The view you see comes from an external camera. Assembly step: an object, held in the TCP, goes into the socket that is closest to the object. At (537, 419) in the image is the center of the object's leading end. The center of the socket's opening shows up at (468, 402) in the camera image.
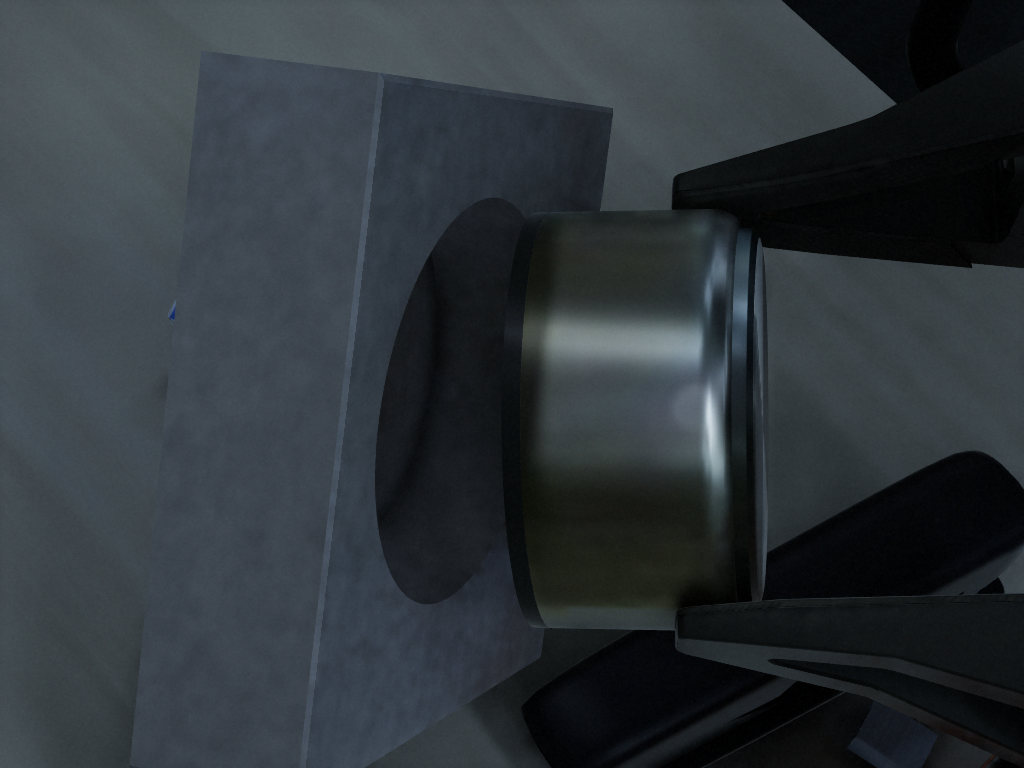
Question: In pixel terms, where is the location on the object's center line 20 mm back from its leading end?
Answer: (654, 419)
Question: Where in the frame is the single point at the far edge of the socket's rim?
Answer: (536, 415)
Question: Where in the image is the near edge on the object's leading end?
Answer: (501, 404)
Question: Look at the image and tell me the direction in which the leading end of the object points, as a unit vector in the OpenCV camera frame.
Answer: [-0.99, 0.00, 0.17]
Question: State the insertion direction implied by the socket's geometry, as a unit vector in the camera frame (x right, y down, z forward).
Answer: [-0.92, -0.17, 0.35]
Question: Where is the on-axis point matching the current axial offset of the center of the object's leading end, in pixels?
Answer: (540, 415)
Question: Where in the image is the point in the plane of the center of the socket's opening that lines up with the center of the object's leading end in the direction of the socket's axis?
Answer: (465, 405)
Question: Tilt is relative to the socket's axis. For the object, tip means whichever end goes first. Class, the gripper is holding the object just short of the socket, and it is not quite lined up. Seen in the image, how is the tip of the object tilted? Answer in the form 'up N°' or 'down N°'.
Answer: down 11°
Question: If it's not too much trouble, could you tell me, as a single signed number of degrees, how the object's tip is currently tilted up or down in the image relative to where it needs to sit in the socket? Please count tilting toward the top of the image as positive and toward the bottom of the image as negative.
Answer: -11°
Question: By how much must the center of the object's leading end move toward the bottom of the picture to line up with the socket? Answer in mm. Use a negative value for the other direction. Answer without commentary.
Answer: -0.7
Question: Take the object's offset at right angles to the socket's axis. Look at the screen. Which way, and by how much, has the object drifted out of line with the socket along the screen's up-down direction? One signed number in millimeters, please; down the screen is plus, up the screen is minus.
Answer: +0.7 mm
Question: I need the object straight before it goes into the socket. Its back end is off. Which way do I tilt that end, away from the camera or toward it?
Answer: Toward the camera.
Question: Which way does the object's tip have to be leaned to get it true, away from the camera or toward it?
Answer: Away
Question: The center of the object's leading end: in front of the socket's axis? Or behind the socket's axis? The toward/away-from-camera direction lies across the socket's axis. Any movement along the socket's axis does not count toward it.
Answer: In front
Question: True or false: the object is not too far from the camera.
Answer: True
